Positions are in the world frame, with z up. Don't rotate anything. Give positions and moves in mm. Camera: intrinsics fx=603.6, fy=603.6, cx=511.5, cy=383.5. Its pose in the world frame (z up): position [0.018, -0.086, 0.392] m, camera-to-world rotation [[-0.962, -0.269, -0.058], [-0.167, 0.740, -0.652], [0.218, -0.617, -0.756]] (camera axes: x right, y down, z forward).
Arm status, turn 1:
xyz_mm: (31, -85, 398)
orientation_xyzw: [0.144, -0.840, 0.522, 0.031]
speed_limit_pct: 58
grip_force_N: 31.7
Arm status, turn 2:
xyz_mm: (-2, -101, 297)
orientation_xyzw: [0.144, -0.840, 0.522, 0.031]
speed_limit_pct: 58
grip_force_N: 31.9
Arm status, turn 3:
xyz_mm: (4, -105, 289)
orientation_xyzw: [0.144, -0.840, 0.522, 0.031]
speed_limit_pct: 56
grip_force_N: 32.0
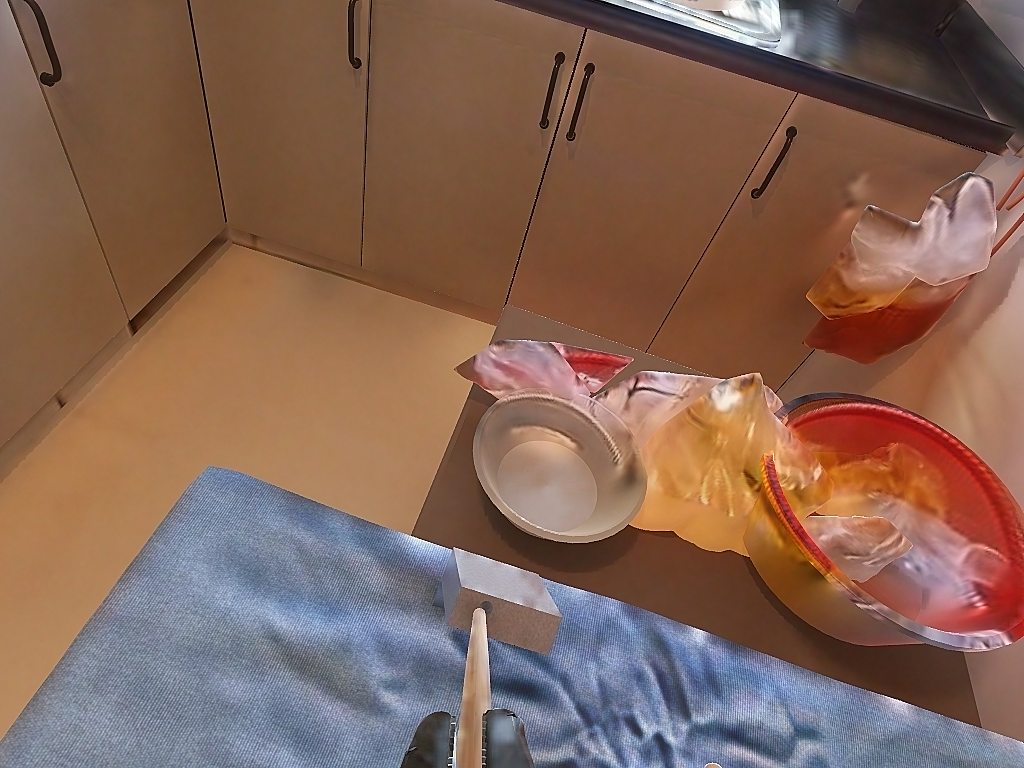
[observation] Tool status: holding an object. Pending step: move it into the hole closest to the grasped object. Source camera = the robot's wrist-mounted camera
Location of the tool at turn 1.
(31, -85, 398)

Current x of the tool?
4
